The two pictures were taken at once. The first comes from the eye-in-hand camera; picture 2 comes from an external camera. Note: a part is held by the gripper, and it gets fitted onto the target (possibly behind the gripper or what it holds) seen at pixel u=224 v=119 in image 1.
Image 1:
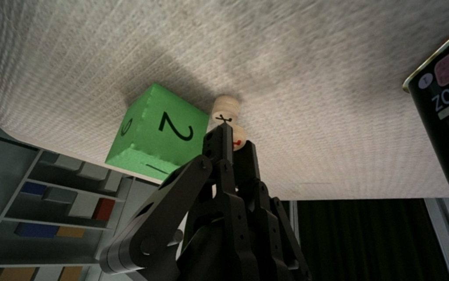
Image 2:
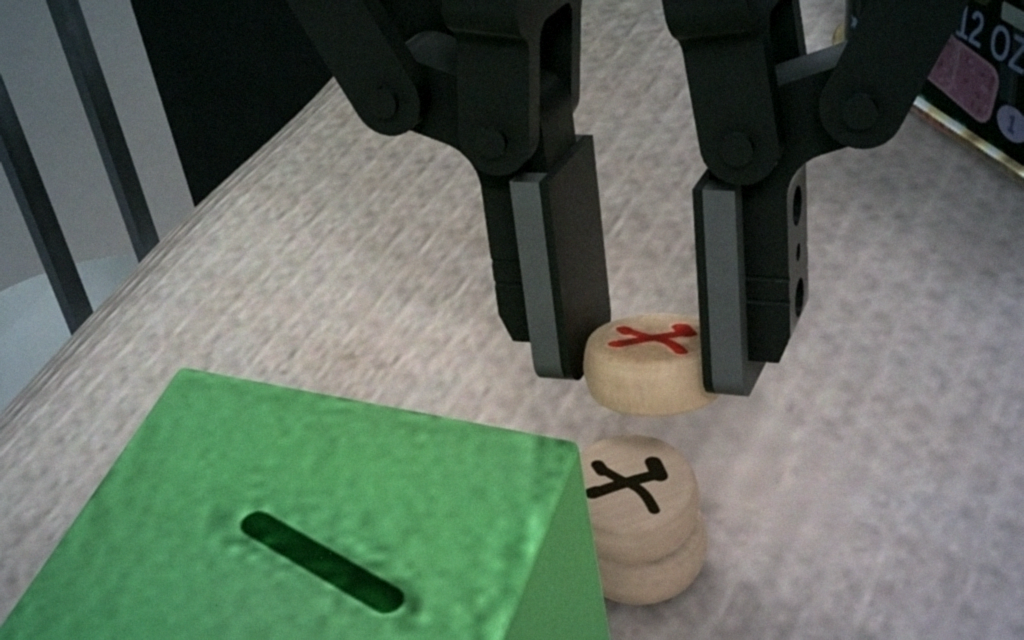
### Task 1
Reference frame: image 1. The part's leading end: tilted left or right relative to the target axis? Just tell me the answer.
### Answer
Left

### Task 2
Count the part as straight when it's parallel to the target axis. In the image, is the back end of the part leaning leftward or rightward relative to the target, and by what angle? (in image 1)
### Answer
Rightward, 9°

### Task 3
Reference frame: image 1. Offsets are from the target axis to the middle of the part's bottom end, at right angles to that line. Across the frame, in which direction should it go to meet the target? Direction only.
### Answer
left

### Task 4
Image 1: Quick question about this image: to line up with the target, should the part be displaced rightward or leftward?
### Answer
It should be displaced leftward.

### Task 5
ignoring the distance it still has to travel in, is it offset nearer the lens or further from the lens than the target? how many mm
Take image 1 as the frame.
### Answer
nearer the lens, 2.4 mm

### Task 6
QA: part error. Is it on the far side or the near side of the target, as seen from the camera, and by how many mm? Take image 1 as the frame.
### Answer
Near side, 2.4 mm

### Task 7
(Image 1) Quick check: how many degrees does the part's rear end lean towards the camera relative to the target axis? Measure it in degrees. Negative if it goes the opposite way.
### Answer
+18
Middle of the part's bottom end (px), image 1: (231, 134)
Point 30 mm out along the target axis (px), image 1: (220, 148)
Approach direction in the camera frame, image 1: [0.12, -0.89, 0.45]
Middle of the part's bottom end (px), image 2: (657, 390)
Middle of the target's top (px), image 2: (628, 479)
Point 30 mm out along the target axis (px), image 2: (616, 355)
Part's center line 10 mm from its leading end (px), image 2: (654, 336)
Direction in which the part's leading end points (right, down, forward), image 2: [0.08, 0.93, 0.36]
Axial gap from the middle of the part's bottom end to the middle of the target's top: 16.1 mm
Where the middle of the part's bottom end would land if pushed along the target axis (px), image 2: (661, 454)
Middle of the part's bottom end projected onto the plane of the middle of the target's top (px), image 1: (233, 118)

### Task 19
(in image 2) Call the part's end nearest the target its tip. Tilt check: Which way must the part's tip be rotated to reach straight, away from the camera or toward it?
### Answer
The tip must be rotated 20° away from the camera.
